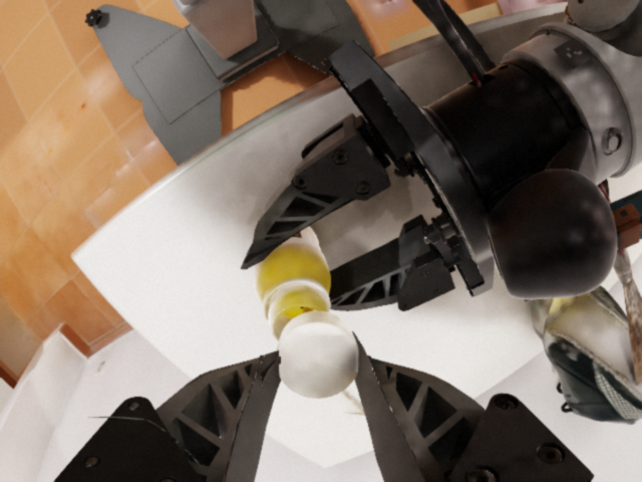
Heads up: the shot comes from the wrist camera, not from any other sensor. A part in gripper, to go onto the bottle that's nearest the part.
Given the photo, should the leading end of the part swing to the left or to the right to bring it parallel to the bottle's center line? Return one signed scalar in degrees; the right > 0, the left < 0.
-4
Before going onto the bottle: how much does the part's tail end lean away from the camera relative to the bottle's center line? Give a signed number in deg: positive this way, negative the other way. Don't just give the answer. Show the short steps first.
If it were straight, the part would be seen about 46° from end-on
It's seen about 21° from end-on
Its tail end leans 46 - 21 = 25° nearer to the camera, so its leading end points further from the camera
So: -25
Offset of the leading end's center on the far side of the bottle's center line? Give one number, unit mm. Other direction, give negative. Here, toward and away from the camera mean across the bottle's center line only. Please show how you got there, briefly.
Leading end at (317, 347), bottle at (302, 329)
Gap along the axis ≈ 11.8 mm
Pushed straight on, it lands at (312, 328)
Its miss has a component of 1.5 px further from the camera
Scale that way ≈ 1.67 px/mm
Offset = 1.5 / 1.67 = 0.9 mm
So: 0.9
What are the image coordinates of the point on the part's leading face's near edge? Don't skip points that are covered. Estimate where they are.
(311, 311)
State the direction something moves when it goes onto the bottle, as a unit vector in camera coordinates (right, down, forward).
[-0.17, -0.42, 0.89]
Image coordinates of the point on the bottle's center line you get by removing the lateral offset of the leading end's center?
(305, 348)
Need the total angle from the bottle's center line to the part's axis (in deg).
26°
